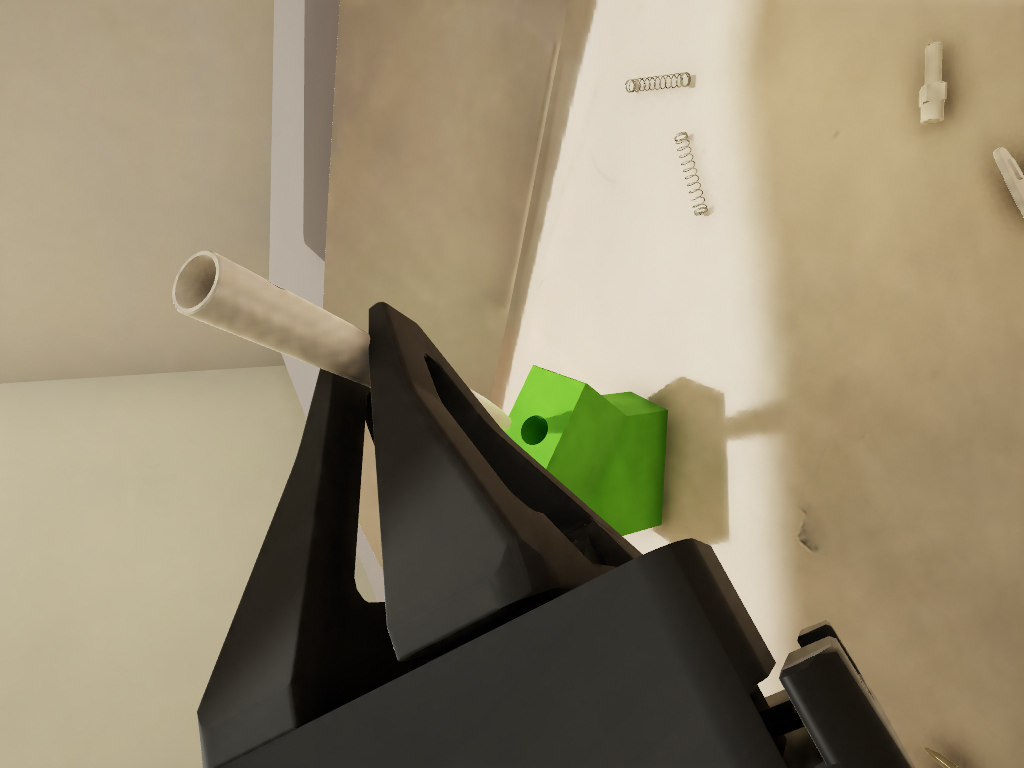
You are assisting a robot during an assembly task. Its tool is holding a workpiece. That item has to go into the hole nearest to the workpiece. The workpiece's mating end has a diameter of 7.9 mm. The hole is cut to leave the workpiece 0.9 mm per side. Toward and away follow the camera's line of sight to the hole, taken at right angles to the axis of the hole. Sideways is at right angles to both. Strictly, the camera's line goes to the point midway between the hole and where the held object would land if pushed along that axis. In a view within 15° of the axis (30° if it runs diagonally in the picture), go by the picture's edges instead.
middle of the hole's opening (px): (534, 430)
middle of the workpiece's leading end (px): (505, 423)
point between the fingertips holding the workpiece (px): (372, 328)
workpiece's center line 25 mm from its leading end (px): (464, 404)
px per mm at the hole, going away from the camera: 2.7
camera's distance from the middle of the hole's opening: 18.5 cm
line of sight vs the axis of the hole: 34 degrees
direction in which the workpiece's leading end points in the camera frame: [0.42, 0.26, 0.87]
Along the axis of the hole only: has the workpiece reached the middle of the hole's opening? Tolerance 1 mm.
no
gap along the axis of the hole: 9.8 mm
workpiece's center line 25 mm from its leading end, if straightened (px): (456, 397)
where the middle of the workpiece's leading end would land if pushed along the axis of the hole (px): (521, 432)
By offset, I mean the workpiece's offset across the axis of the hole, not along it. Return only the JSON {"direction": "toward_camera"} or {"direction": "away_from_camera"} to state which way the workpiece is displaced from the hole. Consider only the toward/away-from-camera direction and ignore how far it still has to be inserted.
{"direction": "away_from_camera"}
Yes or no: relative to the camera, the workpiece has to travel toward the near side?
Yes
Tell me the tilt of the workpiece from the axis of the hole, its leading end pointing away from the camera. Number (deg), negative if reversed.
8
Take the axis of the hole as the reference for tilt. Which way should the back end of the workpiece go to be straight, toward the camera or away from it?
Away from the camera, by 8°.
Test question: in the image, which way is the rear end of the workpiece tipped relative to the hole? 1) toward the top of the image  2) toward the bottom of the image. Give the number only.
2
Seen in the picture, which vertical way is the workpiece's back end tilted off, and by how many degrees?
Down, 2°
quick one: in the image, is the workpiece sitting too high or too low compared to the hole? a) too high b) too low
b
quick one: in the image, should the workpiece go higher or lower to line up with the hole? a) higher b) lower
a
